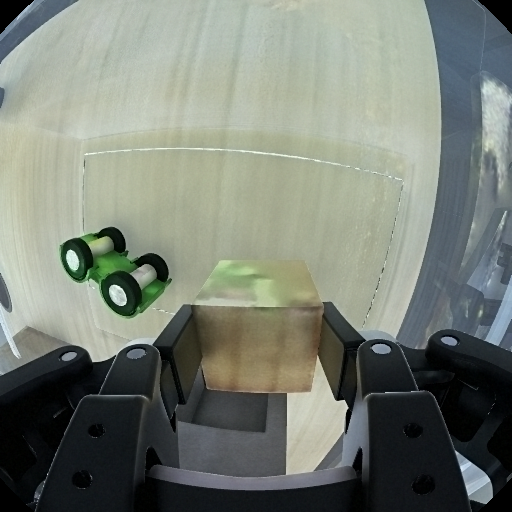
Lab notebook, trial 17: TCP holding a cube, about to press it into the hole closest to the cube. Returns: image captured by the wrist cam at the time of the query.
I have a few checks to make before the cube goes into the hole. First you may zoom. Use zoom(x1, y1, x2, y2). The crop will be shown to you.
zoom(130, 220, 400, 490)
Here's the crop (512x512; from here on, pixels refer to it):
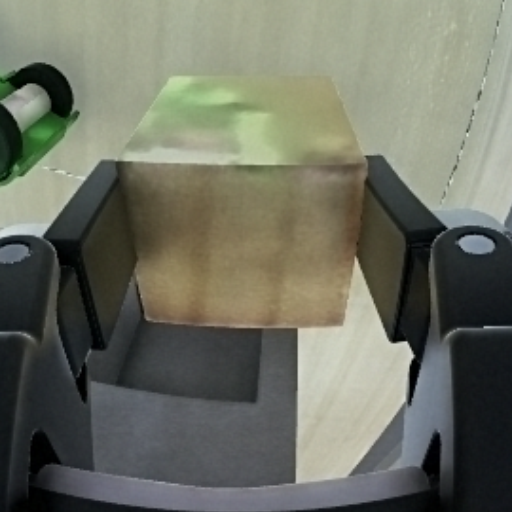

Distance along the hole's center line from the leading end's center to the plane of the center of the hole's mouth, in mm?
23.6 mm

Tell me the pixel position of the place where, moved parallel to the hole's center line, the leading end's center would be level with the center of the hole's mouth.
[249, 314]

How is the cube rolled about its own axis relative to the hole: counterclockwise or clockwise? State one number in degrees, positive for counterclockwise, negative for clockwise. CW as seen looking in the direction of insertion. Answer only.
2

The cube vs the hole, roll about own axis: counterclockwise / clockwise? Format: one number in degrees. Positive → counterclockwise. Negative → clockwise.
2

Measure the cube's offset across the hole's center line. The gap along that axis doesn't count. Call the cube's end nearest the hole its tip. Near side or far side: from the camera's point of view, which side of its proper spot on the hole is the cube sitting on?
Far side

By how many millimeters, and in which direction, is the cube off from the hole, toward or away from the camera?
3.0 mm away from the camera

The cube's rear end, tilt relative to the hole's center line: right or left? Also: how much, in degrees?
0°

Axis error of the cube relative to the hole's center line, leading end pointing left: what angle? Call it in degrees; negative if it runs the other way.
0

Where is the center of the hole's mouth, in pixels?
[182, 325]

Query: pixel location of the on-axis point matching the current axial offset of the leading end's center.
[174, 270]

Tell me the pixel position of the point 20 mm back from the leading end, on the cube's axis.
[247, 202]

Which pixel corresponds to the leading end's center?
[248, 259]

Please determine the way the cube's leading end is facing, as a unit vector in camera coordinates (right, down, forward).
[0.02, 0.96, 0.29]
